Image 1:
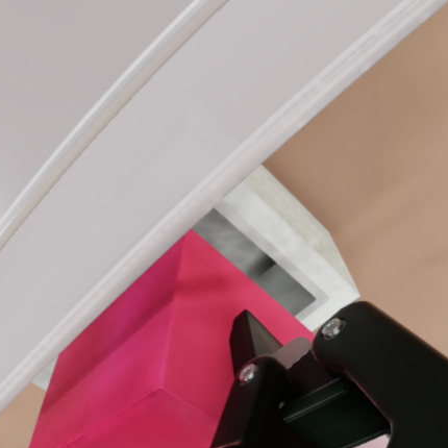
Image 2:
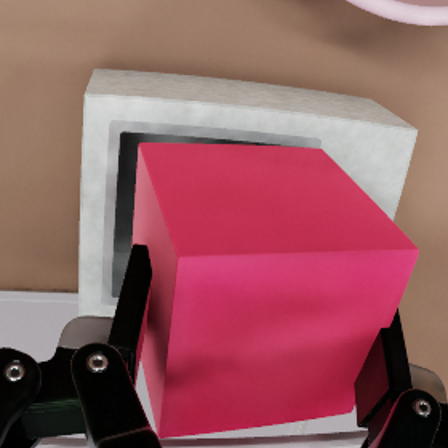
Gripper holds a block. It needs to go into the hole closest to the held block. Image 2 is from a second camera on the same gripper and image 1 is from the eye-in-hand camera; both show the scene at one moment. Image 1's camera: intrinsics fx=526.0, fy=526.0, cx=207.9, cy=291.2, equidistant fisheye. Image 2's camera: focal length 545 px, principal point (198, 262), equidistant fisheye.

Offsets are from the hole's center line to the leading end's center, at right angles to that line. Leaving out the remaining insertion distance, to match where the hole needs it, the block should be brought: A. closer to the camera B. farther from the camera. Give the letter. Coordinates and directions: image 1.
A
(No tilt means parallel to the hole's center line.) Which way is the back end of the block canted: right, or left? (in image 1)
It's canted left.
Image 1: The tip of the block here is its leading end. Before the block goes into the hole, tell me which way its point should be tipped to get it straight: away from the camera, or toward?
Away
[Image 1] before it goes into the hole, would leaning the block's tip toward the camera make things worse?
yes
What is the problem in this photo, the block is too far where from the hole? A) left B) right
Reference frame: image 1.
A
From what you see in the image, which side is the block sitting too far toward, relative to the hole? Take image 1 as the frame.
The left
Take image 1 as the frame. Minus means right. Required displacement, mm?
-1 mm
